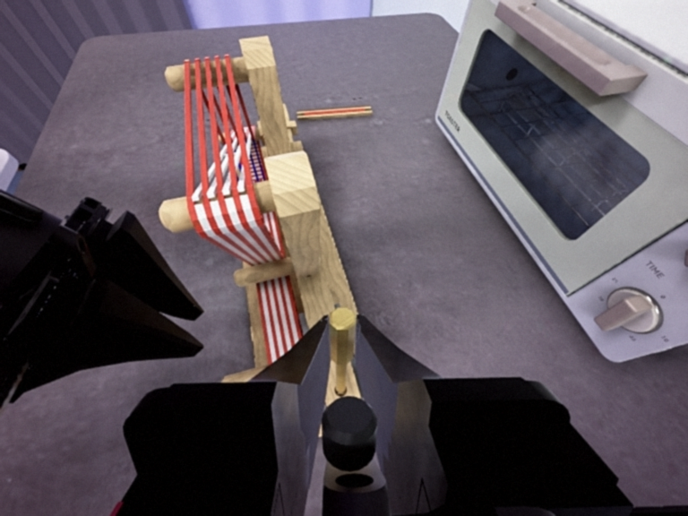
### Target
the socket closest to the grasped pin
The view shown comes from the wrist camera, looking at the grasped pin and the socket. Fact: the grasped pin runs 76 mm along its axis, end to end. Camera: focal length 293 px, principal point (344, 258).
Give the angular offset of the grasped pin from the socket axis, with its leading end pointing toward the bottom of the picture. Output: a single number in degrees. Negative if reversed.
14

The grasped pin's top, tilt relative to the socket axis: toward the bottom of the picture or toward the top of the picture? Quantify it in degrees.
Up, 14 degrees
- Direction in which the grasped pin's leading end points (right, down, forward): [-0.02, 0.72, 0.70]
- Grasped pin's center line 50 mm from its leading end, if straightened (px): (340, 372)
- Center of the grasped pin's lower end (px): (340, 388)
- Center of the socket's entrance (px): (340, 389)
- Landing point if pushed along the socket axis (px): (340, 389)
